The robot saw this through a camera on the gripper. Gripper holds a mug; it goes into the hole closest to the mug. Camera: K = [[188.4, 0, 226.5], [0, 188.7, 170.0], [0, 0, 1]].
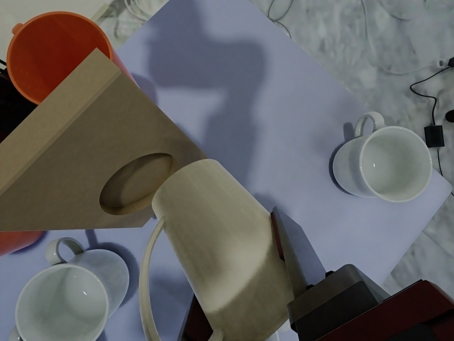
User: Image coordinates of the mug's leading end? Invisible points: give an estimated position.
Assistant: [189, 187]
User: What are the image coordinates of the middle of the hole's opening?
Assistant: [144, 185]
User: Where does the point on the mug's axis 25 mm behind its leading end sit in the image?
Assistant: [205, 209]
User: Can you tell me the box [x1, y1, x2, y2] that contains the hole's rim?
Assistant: [99, 153, 178, 215]
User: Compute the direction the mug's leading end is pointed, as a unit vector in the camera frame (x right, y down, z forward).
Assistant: [-0.61, -0.69, 0.38]
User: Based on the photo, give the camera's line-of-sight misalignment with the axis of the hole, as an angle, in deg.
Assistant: 57
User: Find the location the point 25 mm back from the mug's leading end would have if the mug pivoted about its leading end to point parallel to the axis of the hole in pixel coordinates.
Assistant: [207, 207]
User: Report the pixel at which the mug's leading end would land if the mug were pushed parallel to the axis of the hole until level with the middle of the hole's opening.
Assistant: [170, 167]
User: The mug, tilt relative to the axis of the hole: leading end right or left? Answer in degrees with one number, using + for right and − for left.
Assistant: +6
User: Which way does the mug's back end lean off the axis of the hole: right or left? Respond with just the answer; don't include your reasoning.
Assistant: Left
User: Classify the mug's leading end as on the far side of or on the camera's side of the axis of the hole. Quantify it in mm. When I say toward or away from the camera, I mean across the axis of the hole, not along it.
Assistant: 3.0 mm to the far side
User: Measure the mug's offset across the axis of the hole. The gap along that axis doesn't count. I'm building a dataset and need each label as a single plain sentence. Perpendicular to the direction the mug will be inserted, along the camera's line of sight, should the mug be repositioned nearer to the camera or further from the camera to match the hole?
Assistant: It should be repositioned nearer to the camera.
